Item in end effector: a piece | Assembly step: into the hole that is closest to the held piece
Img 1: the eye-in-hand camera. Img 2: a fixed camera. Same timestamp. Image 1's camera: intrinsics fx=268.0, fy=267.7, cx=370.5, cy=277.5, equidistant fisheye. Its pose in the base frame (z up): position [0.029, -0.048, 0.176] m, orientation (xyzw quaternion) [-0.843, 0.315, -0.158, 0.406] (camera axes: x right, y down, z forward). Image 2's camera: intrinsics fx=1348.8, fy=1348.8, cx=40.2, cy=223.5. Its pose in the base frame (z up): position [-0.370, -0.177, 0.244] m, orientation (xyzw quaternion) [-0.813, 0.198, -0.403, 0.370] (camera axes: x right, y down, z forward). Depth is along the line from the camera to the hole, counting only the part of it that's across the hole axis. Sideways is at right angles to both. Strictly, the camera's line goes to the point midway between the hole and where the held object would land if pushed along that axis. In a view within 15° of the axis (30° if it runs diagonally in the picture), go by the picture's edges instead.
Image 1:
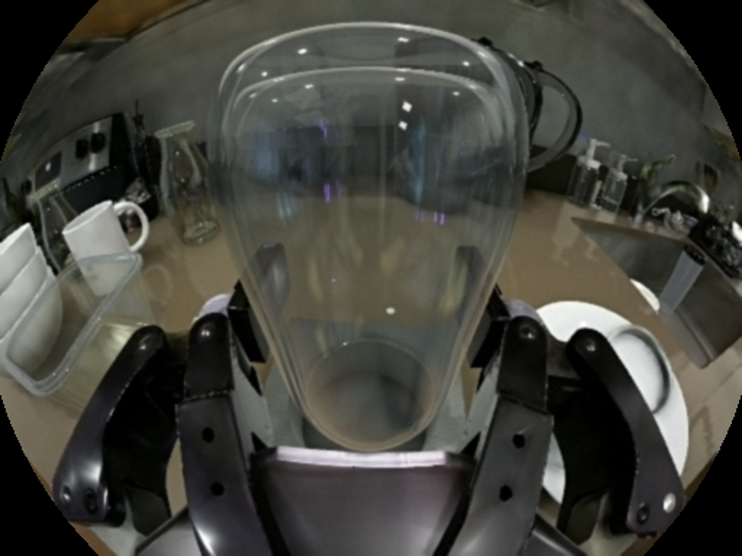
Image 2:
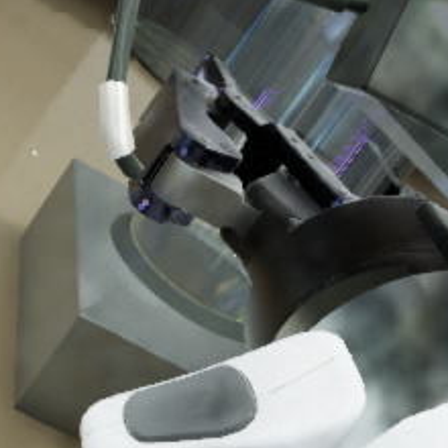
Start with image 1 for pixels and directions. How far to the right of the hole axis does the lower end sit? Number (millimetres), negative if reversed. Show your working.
Lower end at [370, 389], hole at [363, 399]
Gap along the axis ≈ 2.3 mm
Pushed straight in, it lands at [370, 391]
Its miss has a component of 6.5 px to the right
Scale that way ≈ 2.1 px/mm
Offset = 6.5 / 2.1 = 3.1 mm
Final answer: +3.1

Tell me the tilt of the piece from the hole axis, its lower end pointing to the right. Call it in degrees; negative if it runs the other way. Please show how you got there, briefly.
Lower end at [370, 389]
50 mm back along its center line: [369, 319]
If it were straight, that would be at [371, 319]
The difference has a component of 2.0 px to the left
At about 3.0 px/mm, that's 2.0 / 3.0 = 0.7 mm
Its tail end leans asin(0.7 / 50) = 1° that way, so its lower end points to the right
Final answer: +1

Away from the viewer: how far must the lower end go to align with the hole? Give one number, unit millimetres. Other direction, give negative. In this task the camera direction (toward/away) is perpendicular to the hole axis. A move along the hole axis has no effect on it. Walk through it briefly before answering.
Image 1: lower end at [370, 389], hole at [363, 399]
Image 2: lower end at [201, 267], hole at [193, 275]
Let g be the gap along the axis, d the offset away from image 1's camera, and s the offset to the right in image 1
s ≈ 3.1 mm
In image 1 it looks 5.0 mm out along the axis: 0.43 g + 0.9 d - 0.02 s = 5.0
In image 2 it looks 4.2 mm out along the axis: 0.93 g + 0.33 d + 0.17 s = 4.2
Solving: g = 2.4 mm, d = 4.5 mm
Final answer: -4.5

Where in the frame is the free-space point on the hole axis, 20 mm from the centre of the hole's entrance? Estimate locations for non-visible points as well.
[363, 379]

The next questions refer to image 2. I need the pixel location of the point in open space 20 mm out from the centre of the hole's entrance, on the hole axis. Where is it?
[223, 234]

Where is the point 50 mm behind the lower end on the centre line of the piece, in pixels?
[277, 163]

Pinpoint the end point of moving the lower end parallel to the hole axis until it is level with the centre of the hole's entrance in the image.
[197, 272]
